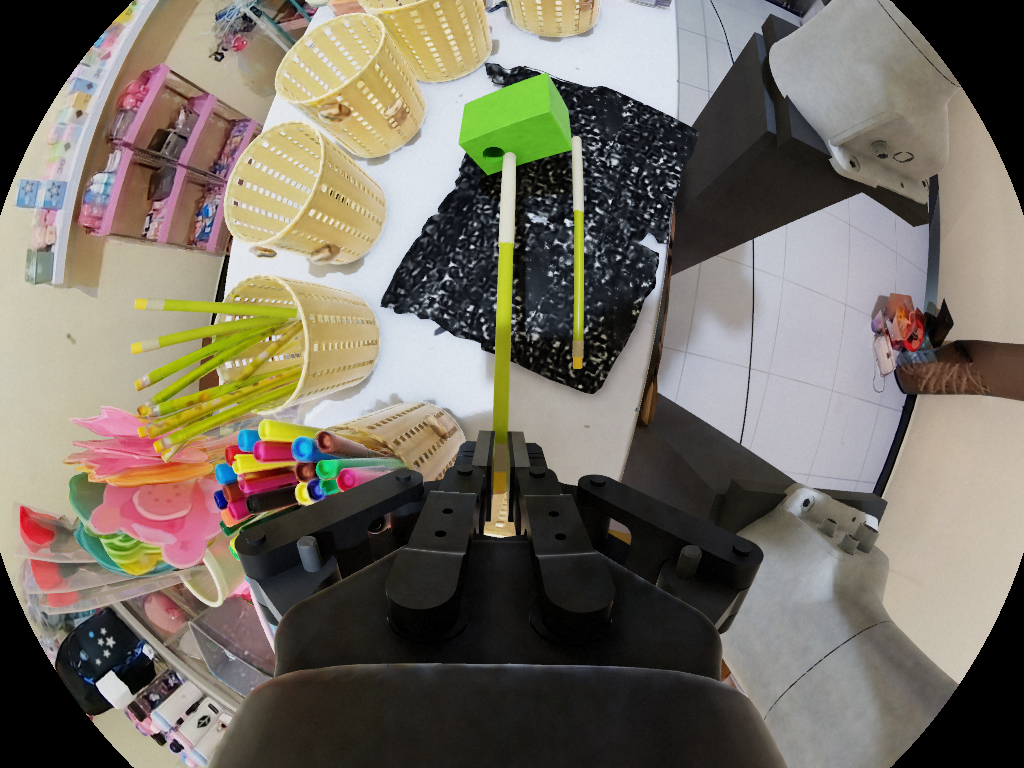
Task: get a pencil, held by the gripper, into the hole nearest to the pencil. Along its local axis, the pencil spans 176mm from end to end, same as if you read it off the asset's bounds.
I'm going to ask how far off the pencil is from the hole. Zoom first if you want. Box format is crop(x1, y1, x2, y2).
crop(470, 110, 570, 210)
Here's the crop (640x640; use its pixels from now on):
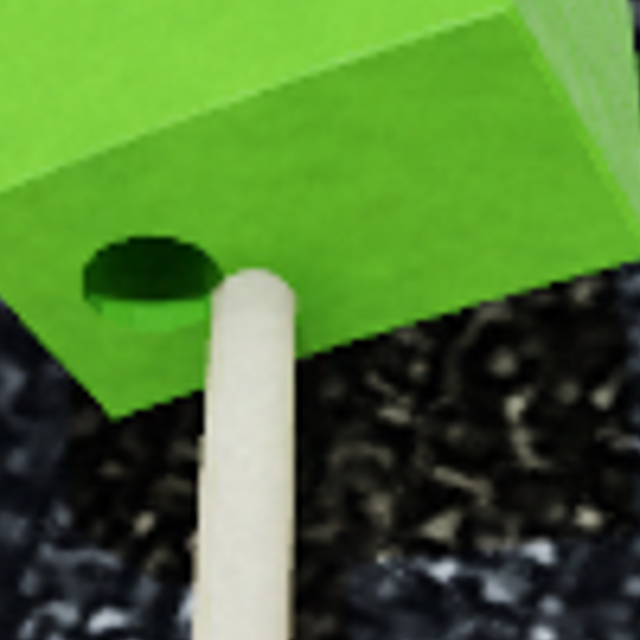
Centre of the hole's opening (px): (152, 284)
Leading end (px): (254, 289)
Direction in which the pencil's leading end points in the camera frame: [0.02, -0.98, 0.18]
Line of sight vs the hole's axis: 45°

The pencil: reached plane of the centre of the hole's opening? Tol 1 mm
Yes
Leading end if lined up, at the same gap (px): (152, 287)
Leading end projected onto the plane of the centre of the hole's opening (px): (254, 286)

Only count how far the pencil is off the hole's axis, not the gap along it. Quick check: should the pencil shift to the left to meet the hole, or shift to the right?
It should shift to the left.

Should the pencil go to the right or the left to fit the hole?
It should go to the left.

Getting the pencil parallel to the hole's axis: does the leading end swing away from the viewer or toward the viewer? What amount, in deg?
1° toward
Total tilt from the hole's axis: 1°
